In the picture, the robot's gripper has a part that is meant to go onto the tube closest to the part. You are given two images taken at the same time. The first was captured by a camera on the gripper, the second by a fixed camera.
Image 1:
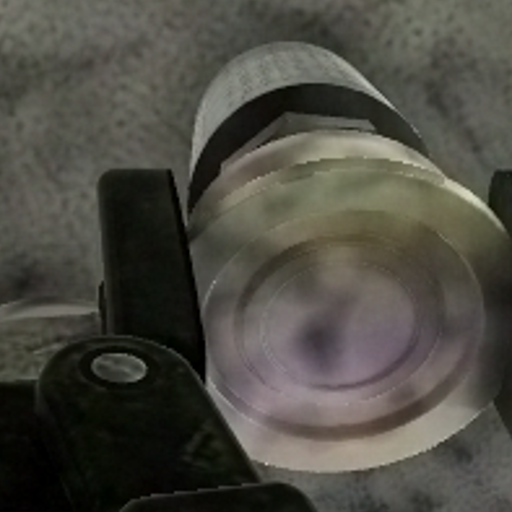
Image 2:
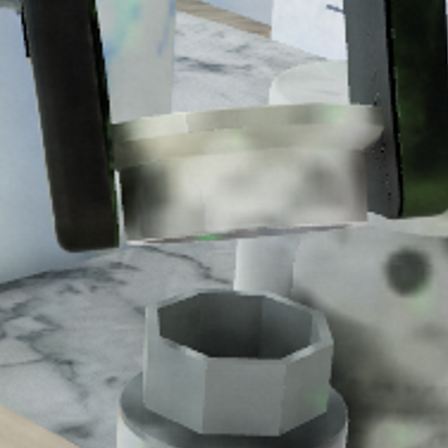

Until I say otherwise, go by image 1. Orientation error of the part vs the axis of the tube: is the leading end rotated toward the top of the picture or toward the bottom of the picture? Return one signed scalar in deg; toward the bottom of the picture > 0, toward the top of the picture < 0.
-24
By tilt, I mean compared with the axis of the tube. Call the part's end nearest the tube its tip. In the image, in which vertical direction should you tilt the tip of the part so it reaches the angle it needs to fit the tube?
Down
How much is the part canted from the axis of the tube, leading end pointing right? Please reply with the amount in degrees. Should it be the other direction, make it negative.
-4
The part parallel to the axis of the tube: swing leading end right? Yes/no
yes
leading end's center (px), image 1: (323, 252)
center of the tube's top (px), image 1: (321, 228)
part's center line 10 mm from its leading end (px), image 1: (337, 312)
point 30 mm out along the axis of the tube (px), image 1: (341, 286)
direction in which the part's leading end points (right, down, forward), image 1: [0.01, -0.51, 0.86]
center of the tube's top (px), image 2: (238, 324)
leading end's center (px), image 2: (247, 235)
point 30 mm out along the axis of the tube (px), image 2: (256, 78)
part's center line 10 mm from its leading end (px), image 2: (240, 149)
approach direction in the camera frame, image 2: [-0.09, 0.88, 0.46]
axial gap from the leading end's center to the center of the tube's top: 11.3 mm
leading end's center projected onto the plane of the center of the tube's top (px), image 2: (241, 323)
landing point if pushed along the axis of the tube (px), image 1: (316, 232)
